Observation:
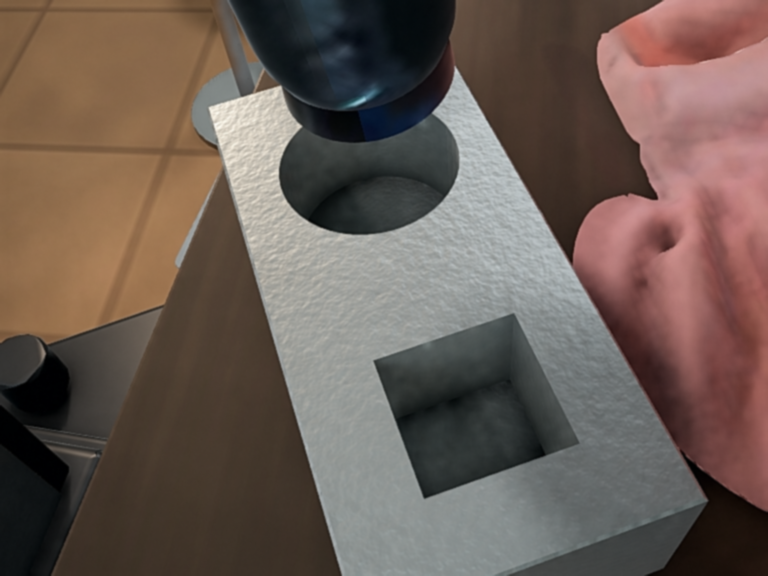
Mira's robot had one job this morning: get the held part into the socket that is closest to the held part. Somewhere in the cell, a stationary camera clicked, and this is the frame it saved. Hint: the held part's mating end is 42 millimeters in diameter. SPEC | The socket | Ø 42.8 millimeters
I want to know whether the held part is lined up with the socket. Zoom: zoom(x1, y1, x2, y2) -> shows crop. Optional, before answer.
zoom(190, 0, 550, 360)
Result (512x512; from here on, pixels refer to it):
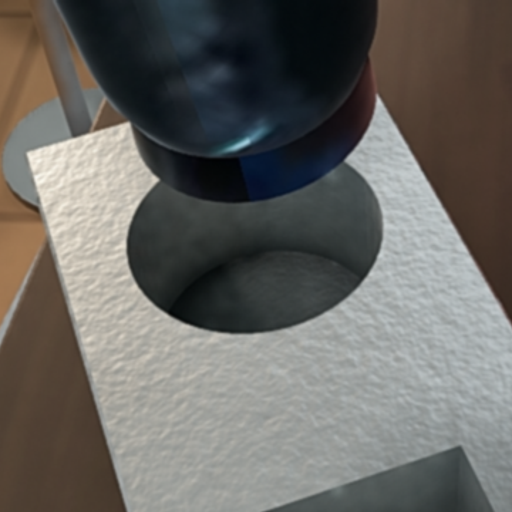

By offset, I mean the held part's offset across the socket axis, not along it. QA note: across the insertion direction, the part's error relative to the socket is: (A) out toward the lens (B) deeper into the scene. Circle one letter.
B

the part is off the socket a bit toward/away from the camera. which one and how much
away, 3 mm

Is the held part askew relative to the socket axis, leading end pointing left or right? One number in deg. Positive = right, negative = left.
+5

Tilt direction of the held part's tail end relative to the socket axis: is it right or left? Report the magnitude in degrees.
5° left

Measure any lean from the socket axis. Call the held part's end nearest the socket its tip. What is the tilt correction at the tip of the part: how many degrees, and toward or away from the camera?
5° toward the camera
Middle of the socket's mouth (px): (253, 231)
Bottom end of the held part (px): (254, 109)
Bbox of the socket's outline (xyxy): [126, 140, 383, 333]
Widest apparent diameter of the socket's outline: 258 px
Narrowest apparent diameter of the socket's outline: 190 px
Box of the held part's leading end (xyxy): [134, 19, 377, 207]
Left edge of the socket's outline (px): (126, 251)
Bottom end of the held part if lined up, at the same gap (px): (235, 123)
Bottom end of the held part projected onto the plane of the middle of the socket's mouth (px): (270, 217)
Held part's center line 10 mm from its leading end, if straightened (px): (246, 55)
